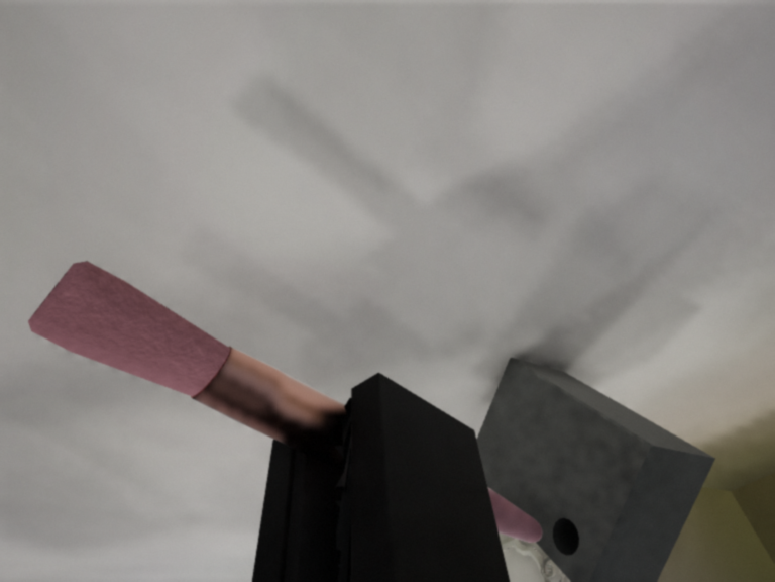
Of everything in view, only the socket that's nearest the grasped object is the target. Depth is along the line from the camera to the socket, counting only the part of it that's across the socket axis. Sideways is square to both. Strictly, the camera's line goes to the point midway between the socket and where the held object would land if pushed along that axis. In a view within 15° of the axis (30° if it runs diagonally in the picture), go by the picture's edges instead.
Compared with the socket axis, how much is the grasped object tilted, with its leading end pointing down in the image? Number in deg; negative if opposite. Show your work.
Leading end at (536,533)
50 mm back along its center line: (409,470)
If it were straight, that would be at (363,521)
The difference has a component of 51.5 px up in the image
At about 5.28 px/mm, that's 51.5 / 5.28 = 9.8 mm
Its rear end leans asin(9.8 / 50) = 11° that way, so its leading end points down in the image
=> 11

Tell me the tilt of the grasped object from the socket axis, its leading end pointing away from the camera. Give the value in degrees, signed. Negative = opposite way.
15

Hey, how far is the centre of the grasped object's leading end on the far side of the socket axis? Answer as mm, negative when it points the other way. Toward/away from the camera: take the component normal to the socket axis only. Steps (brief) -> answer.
Leading end at (536,533), socket at (565,536)
Gap along the axis ≈ 11.0 mm
Pushed straight in, it lands at (566,535)
Its miss has a component of 1.0 px toward the camera
Scale that way ≈ 3.0 px/mm
Offset = 1.0 / 3.0 = 0.3 mm
=> -0.3
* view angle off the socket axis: 41 deg
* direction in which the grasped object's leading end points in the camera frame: [0.67, 0.52, 0.53]
